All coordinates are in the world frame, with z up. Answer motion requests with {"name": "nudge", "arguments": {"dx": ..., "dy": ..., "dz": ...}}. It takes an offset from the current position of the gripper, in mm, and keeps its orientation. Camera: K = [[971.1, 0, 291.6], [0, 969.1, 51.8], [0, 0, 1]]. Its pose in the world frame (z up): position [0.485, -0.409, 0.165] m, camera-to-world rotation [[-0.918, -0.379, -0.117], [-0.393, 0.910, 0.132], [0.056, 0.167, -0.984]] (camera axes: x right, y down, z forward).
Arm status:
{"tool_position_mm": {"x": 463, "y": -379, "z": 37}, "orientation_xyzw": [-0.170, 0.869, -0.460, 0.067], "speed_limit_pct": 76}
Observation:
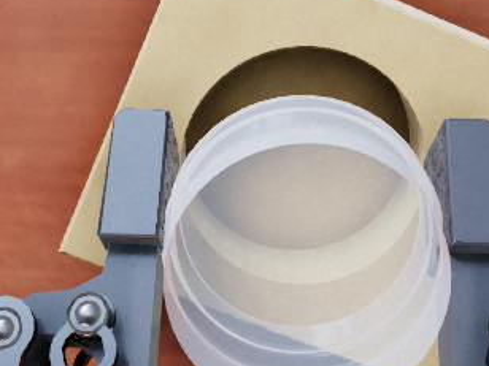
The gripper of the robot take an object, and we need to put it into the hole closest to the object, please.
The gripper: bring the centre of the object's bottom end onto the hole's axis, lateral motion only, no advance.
{"name": "nudge", "arguments": {"dx": 0, "dy": -4, "dz": 0}}
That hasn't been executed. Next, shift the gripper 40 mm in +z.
{"name": "nudge", "arguments": {"dx": 0, "dy": 0, "dz": 40}}
